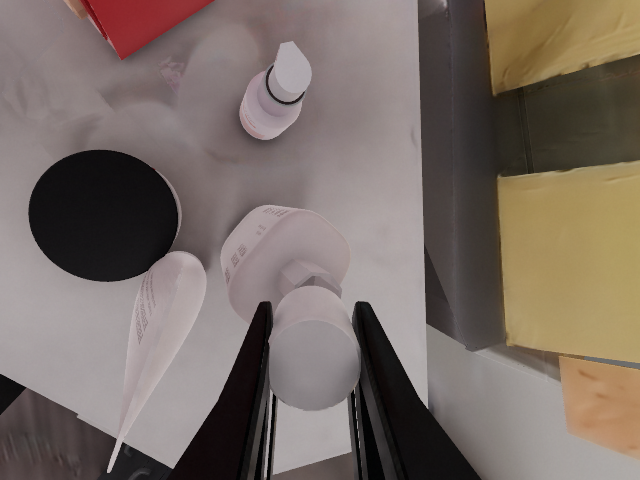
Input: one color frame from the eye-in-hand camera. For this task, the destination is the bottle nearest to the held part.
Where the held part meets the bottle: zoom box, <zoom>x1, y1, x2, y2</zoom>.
<zoom>200, 250, 380, 430</zoom>
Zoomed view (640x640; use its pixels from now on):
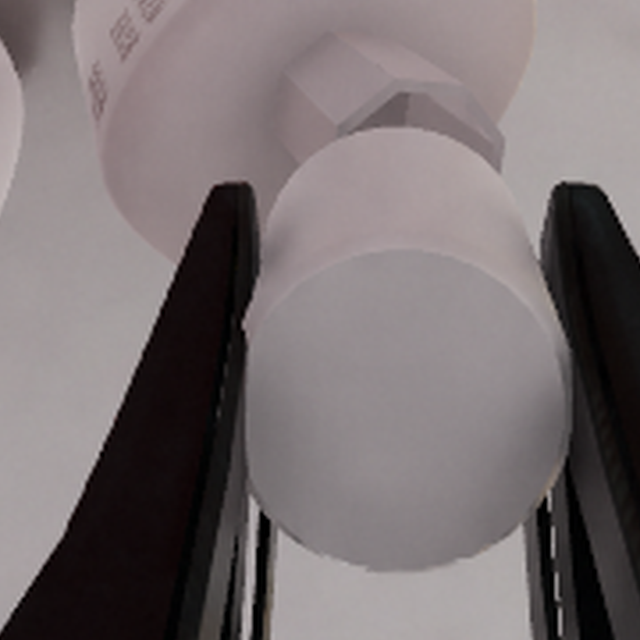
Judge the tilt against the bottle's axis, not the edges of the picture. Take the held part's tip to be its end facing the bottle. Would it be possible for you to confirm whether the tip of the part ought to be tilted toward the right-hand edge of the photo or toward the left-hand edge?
It ought to be tilted toward the left-hand edge.
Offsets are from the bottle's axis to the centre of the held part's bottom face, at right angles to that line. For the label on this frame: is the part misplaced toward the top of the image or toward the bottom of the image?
Bottom
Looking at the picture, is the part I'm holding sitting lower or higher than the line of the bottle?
lower
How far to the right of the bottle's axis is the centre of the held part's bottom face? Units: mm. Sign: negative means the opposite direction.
-6
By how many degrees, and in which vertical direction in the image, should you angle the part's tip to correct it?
3° up
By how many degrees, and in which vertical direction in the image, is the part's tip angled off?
3° down
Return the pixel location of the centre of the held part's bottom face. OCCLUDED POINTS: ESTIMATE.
(395, 257)
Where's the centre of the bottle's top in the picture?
(417, 168)
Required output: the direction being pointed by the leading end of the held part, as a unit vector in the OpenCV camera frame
[-0.03, -0.07, 1.00]
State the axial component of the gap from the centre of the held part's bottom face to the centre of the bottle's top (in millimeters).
13 mm
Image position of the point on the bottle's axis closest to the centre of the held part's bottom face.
(456, 204)
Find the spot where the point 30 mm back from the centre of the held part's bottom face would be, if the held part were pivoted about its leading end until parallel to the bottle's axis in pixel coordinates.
(504, 389)
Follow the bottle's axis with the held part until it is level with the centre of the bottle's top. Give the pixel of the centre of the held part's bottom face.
(361, 216)
